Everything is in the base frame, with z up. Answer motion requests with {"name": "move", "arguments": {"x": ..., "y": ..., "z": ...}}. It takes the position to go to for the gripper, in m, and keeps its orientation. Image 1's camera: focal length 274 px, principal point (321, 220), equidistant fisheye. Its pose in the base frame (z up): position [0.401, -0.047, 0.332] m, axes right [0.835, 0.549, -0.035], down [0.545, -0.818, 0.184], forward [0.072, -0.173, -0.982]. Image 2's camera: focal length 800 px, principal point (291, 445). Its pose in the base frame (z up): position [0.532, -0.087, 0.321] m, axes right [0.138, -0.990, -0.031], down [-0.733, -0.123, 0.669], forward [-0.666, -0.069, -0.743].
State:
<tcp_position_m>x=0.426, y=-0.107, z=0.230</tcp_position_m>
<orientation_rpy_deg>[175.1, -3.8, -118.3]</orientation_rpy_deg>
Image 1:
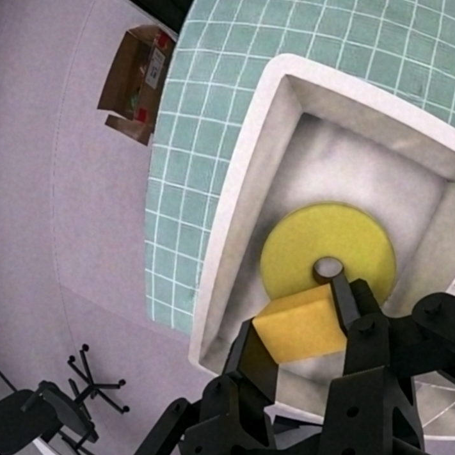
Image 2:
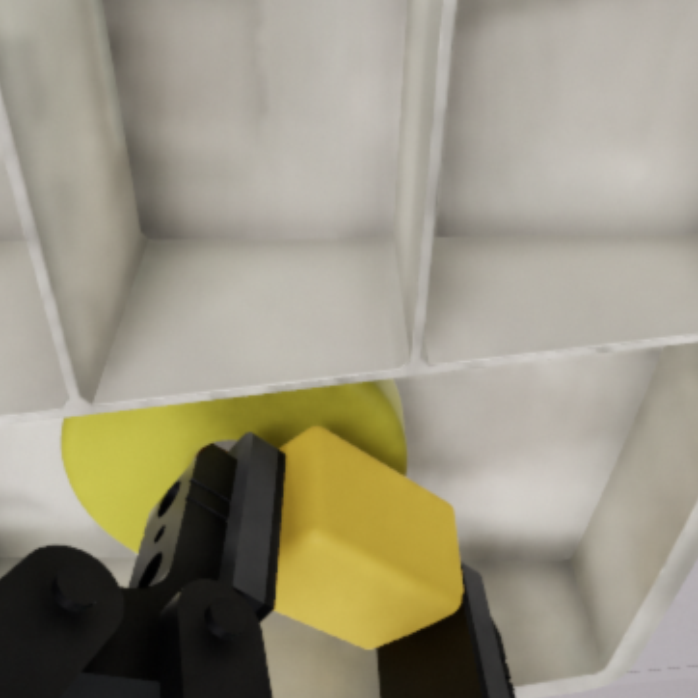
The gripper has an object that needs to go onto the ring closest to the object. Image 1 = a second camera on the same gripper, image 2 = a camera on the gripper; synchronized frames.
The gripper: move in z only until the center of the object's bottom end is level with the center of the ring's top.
{"name": "move", "arguments": {"x": 0.426, "y": -0.107, "z": 0.226}}
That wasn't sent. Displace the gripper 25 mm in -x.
{"name": "move", "arguments": {"x": 0.401, "y": -0.107, "z": 0.230}}
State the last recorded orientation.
[175.1, -3.8, -118.3]
